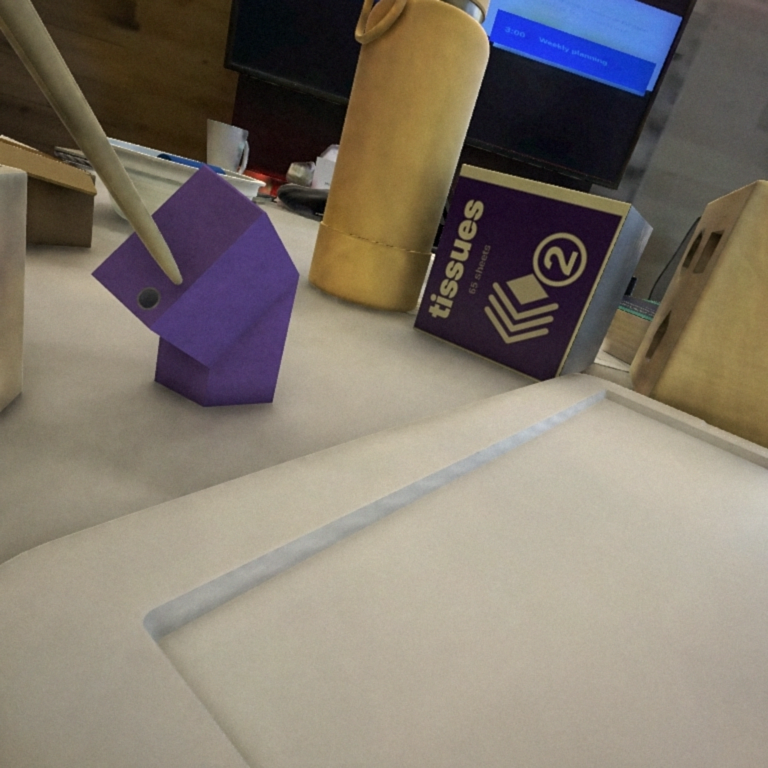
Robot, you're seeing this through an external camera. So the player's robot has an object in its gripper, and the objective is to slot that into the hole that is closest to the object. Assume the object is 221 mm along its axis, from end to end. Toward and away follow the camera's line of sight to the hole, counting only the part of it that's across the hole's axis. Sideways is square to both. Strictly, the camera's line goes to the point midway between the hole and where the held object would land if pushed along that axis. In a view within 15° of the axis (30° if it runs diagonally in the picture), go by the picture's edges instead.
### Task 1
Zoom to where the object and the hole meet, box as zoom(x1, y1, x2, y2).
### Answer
zoom(90, 190, 230, 330)
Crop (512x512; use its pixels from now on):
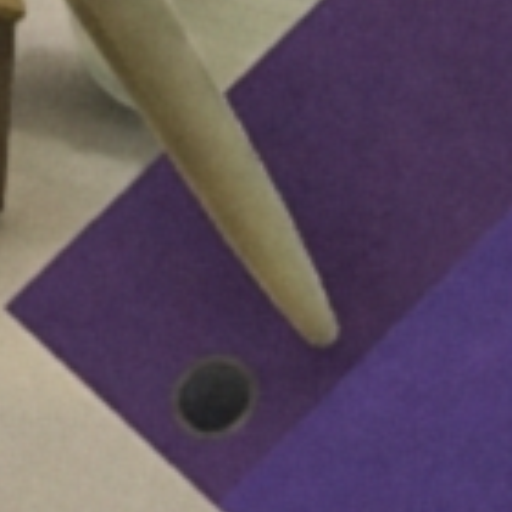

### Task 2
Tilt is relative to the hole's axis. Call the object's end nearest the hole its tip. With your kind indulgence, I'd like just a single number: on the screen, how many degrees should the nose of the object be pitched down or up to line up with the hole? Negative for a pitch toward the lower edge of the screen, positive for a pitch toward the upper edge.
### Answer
+8°

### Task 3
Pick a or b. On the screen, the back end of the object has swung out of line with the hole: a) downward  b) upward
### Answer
b

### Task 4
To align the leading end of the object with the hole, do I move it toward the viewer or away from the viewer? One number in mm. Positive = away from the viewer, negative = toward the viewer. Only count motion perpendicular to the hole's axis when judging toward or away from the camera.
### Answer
4

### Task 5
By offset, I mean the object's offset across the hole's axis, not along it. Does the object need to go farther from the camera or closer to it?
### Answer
Farther from the camera, by 4 mm.

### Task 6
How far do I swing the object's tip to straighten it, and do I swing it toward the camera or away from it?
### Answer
9°, toward the camera

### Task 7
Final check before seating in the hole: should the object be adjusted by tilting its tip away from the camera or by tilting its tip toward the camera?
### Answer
It should be adjusted by tilting its tip 9° toward the camera.
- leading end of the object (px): (323, 334)
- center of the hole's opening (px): (214, 397)
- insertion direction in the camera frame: [0.08, 0.24, 0.97]
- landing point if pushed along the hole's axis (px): (335, 346)
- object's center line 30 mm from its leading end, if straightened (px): (65, 97)
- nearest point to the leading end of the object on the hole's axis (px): (200, 386)
